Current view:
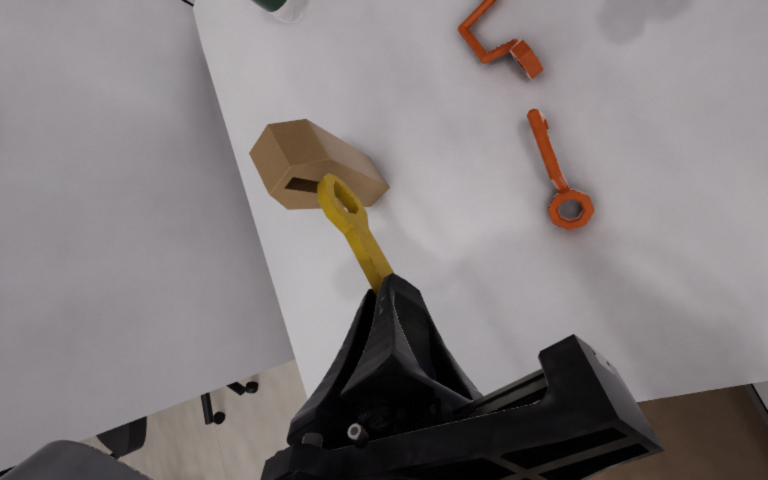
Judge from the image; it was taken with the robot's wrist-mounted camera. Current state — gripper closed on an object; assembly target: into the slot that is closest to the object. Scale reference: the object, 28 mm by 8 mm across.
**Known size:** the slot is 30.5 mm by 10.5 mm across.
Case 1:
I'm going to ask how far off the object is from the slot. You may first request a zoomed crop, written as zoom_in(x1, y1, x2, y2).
zoom_in(210, 90, 440, 320)
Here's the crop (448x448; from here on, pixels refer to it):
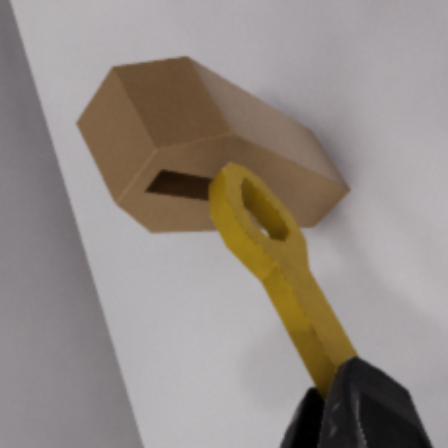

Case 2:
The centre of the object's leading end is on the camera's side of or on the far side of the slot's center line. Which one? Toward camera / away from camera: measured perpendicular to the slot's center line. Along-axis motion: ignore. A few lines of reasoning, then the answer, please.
Leading end at (229, 172), slot at (190, 186)
Gap along the axis ≈ 9.8 mm
Pushed straight in, it lands at (216, 149)
Its miss has a component of 20.5 px towards the camera
Scale that way ≈ 1.81 px/mm
Offset = 20.5 / 1.81 = 11.3 mm
Final answer: Camera's side

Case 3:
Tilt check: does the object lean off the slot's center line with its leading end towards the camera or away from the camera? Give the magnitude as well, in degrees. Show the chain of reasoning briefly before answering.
Leading end at (229, 172)
50 mm back along its center line: (299, 300)
If it were straight, that would be at (304, 302)
The difference has a component of 3.7 px towards the camera
At about 1.23 px/mm, that's 3.7 / 1.23 = 3.0 mm
Its rear end leans asin(3.0 / 50) = 3° that way, so its leading end points away from the camera
Final answer: 3° away

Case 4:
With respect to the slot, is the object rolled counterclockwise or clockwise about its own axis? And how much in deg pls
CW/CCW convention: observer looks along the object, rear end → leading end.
1° clockwise
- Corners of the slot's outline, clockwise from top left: (161, 169), (231, 182), (214, 201), (144, 191)
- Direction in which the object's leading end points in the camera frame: [-0.46, -0.80, 0.39]
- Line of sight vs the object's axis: 53°
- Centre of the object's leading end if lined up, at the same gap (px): (202, 209)
